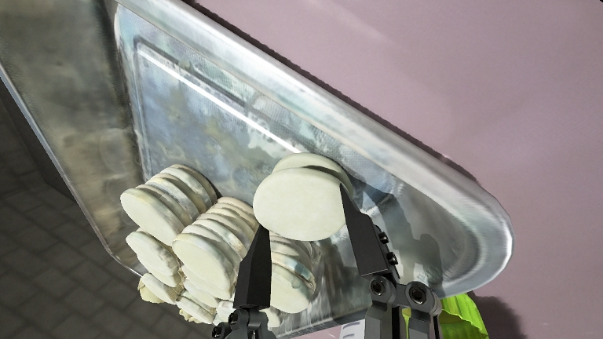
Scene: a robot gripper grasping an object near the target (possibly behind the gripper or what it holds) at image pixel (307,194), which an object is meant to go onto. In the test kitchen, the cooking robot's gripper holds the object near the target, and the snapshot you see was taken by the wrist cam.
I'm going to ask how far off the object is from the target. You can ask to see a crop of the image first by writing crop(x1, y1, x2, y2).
crop(240, 110, 390, 260)
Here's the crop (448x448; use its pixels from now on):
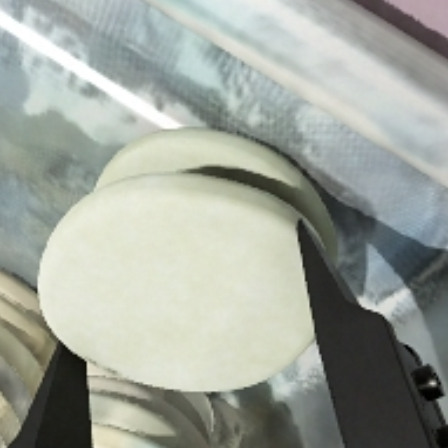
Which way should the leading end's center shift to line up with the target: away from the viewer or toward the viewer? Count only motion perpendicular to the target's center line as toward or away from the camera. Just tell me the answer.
Away
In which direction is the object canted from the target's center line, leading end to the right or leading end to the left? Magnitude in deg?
Left, 15°
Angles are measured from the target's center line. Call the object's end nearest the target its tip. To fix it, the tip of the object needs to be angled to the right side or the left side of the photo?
It needs to be angled to the right side.
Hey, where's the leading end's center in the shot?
x=184, y=282
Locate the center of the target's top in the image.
x=200, y=254
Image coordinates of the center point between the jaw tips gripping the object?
x=176, y=270
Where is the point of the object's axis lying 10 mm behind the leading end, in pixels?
x=181, y=311
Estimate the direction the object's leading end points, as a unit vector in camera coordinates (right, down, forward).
[0.06, -0.55, 0.83]
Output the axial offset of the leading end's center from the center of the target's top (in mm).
14.8 mm
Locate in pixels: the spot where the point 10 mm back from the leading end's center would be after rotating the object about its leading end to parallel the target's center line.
x=171, y=308
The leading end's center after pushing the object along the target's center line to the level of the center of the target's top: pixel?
x=201, y=249
